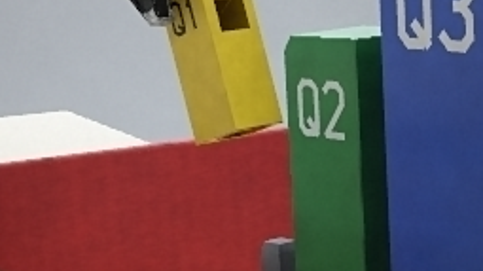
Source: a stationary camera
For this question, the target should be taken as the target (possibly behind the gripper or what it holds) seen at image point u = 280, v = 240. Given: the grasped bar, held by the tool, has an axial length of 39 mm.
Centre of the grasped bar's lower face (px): (239, 133)
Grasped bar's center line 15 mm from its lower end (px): (222, 66)
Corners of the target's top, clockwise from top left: (261, 241), (282, 236), (298, 239), (277, 244)
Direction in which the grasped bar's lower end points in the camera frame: [0.25, 0.97, -0.01]
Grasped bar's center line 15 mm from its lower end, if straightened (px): (235, 63)
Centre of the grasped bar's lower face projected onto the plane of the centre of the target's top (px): (246, 242)
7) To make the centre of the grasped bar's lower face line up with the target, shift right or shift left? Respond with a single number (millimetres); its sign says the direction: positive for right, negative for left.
7.3
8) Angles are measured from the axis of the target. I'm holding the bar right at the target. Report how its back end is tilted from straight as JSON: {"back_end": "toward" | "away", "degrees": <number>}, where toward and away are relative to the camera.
{"back_end": "away", "degrees": 12.8}
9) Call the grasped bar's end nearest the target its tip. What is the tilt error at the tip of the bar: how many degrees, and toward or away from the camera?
12.8° toward the camera
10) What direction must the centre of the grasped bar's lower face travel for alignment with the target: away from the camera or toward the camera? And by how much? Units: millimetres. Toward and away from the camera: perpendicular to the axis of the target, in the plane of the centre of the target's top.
0.2 mm away
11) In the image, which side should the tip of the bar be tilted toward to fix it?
Left
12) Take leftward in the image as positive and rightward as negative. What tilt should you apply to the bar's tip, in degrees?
11.1°
